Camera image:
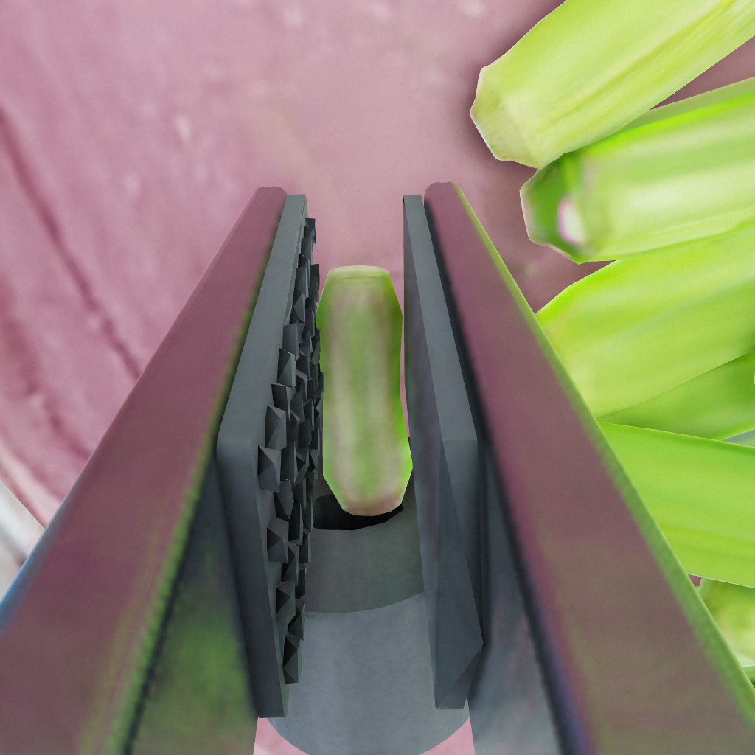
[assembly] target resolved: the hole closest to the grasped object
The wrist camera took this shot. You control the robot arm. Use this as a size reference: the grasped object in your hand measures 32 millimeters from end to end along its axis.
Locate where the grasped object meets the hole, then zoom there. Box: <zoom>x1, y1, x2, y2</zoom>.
<zoom>130, 180, 560, 610</zoom>
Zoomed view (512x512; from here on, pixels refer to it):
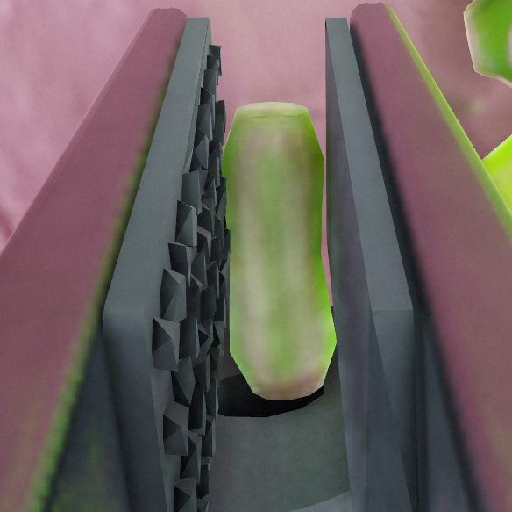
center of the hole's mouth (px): (263, 392)
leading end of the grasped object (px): (287, 384)
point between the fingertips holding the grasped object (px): (273, 132)
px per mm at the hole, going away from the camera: 5.9
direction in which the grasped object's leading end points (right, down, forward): [0.09, 0.91, 0.42]
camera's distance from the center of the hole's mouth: 10.2 cm
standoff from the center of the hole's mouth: 0.0011 m
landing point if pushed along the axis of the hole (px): (288, 392)
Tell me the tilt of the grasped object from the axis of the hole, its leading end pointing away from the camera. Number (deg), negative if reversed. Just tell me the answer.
-6
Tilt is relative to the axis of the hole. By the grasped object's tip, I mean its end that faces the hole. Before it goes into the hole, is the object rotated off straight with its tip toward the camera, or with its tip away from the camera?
It's rotated with its tip toward the camera.
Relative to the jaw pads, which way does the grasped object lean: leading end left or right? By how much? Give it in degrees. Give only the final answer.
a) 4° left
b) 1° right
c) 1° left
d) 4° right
d
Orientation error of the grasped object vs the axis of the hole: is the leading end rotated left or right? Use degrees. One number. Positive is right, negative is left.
-1
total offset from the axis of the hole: 0.0029 m
